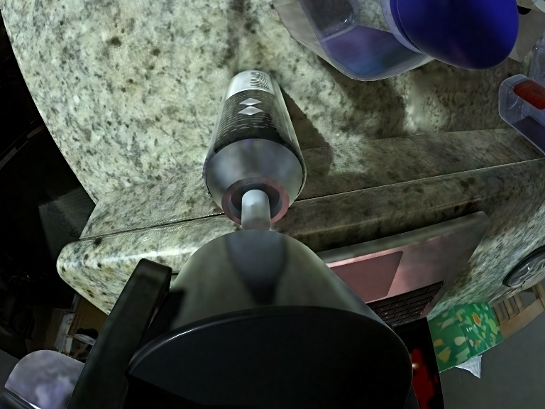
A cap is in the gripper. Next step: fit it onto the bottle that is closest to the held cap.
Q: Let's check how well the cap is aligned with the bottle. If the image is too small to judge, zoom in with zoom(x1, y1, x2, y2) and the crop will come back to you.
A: zoom(70, 99, 380, 409)
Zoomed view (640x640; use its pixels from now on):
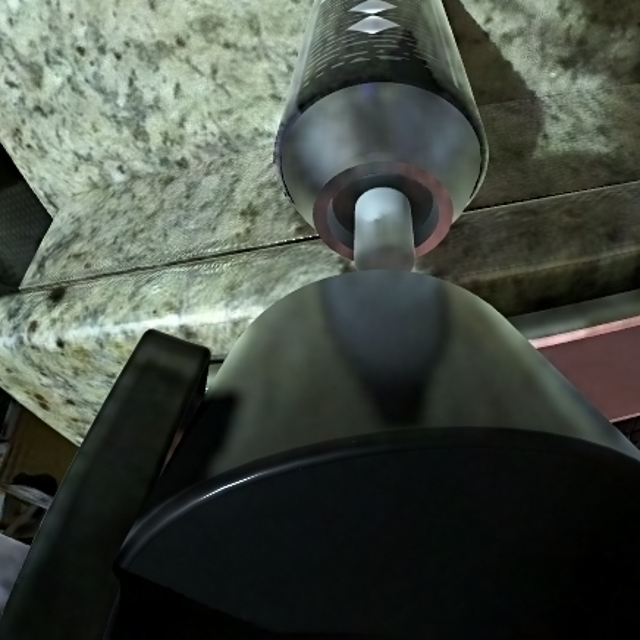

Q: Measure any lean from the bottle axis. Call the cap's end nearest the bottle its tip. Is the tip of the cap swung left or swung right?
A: It's swung left.

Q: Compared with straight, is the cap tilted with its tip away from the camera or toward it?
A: It's tilted with its tip away from the camera.

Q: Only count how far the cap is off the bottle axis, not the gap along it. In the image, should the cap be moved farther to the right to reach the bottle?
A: Yes

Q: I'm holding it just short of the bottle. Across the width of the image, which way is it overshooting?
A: To the left.

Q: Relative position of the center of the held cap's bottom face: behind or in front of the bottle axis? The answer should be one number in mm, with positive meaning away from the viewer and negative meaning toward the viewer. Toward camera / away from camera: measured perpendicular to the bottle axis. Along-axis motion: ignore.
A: -0.3

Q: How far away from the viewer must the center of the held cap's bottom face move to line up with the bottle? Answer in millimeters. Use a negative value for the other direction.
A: 0.3

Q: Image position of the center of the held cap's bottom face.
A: (381, 432)

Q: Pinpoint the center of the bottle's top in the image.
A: (385, 266)

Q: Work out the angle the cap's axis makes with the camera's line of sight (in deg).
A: 29

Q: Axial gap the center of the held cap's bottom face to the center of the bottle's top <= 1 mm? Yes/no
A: no

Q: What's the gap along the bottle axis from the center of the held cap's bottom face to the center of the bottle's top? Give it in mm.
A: 34.6 mm

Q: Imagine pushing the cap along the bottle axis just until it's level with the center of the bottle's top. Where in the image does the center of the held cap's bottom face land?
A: (375, 265)

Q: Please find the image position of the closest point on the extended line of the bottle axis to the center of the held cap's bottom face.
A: (393, 432)

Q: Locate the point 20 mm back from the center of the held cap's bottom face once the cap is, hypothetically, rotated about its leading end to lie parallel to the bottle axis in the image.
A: (387, 558)

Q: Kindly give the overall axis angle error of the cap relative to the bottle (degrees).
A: 37
